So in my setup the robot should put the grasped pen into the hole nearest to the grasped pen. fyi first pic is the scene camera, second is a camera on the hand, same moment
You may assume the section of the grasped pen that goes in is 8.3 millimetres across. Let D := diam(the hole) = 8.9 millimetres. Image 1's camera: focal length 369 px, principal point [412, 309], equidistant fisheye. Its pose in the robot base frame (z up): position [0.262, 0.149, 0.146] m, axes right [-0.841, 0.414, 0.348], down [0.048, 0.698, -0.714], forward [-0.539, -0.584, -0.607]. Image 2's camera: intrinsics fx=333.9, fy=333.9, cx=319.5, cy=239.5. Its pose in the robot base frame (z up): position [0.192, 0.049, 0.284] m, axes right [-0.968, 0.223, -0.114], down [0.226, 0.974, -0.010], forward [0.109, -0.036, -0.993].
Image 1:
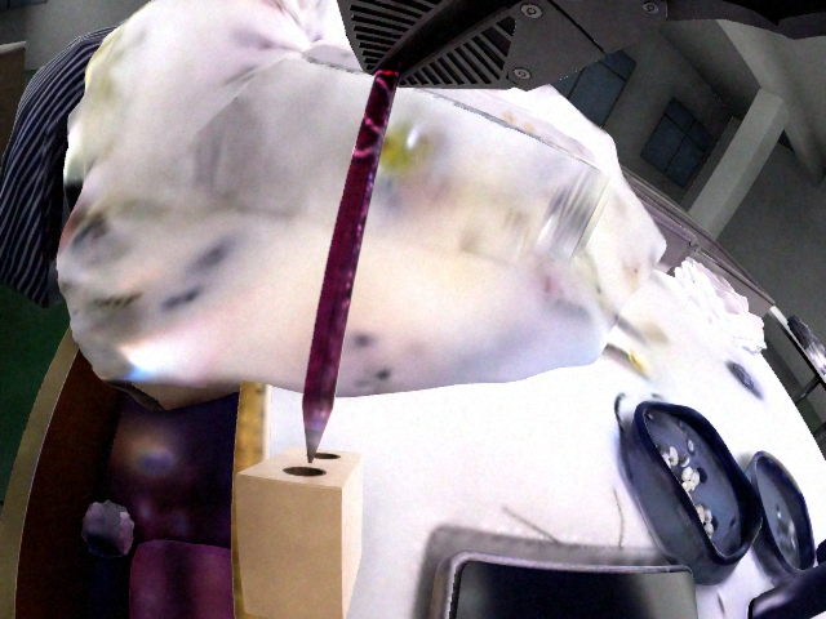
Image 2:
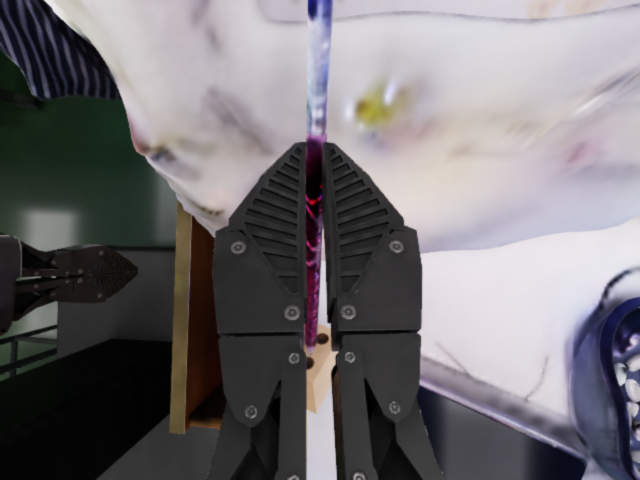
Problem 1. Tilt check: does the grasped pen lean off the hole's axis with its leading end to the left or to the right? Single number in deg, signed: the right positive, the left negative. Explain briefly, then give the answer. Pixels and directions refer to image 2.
Leading end at [310, 355]
50 mm back along its center line: [311, 305]
If it were straight, that would be at [304, 302]
The difference has a component of 6.9 px to the right
At about 1.69 px/mm, that's 6.9 / 1.69 = 4.1 mm
Its tail end leans asin(4.1 / 50) = 5° that way, so its leading end points to the left
=> -5
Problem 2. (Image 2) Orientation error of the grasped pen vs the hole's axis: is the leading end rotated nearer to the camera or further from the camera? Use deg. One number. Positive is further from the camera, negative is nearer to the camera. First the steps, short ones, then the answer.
Leading end at [310, 355]
50 mm back along its center line: [311, 305]
If it were straight, that would be at [304, 302]
The difference has a component of 3.3 px nearer to the camera
At about 1.22 px/mm, that's 3.3 / 1.22 = 2.7 mm
Its tail end leans asin(2.7 / 50) = 3° that way, so its leading end points further from the camera
=> 3
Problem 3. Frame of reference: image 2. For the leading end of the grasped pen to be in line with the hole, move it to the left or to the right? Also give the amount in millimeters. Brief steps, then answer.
Leading end at [310, 355], hole at [306, 363]
Gap along the axis ≈ 1.0 mm
Pushed straight in, it lands at [310, 356]
Its miss has a component of 4.7 px to the right
Scale that way ≈ 1.49 px/mm
Offset = 4.7 / 1.49 = 3.2 mm
=> 3.2 mm left
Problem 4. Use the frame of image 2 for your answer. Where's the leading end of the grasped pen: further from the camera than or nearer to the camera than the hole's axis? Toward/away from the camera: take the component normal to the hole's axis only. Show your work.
Image 2: leading end at [310, 355], hole at [306, 363]
Image 1: leading end at [310, 462], hole at [304, 471]
Let g be the gap along the axis, d the offset away from image 2's camera, and s the offset to the right in image 2
s ≈ 3.1 mm
In image 2 it looks 4.4 mm out along the axis: 0.58 g + 0.81 d - 0.01 s = 4.4
In image 1 it looks 2.3 mm out along the axis: 0.97 g + 0.21 d + 0.08 s = 2.3
Solving: g = 1.1 mm, d = 4.7 mm
=> further
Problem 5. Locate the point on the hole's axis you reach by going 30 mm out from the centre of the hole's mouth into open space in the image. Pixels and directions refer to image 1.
[310, 346]
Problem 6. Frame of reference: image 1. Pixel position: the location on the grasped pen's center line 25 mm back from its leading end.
[323, 366]
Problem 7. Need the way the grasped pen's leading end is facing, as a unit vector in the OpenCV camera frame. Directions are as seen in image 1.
[-0.13, 0.97, -0.22]
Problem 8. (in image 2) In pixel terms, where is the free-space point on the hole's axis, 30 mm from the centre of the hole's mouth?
[303, 333]
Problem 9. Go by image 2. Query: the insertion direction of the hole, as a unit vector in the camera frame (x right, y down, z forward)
[0.05, 0.82, 0.56]
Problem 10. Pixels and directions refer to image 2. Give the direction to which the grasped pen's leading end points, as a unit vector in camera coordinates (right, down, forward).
[-0.03, 0.80, 0.60]
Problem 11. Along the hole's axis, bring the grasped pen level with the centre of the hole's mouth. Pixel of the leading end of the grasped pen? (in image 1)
[309, 466]
